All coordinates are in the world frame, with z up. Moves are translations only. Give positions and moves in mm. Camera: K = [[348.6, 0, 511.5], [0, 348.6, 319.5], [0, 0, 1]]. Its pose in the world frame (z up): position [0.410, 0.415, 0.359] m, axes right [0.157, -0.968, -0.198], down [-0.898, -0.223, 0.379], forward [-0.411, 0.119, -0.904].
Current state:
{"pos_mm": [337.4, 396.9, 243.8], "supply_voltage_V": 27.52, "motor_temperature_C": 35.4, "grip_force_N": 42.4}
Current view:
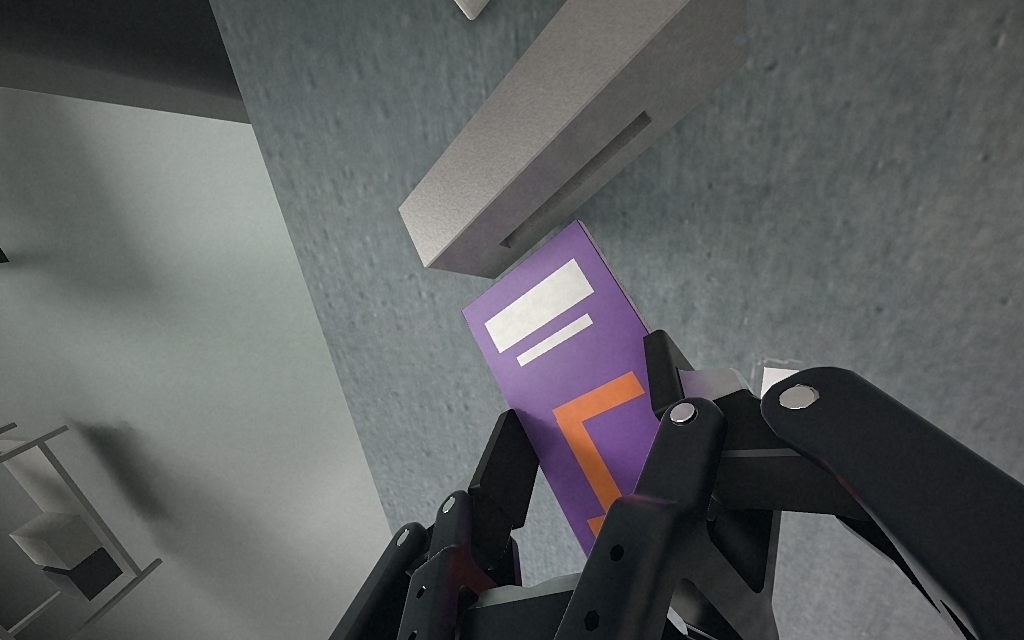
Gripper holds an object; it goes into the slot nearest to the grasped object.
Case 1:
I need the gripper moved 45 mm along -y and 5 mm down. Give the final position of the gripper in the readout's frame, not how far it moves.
[337.4, 351.9, 238.8]
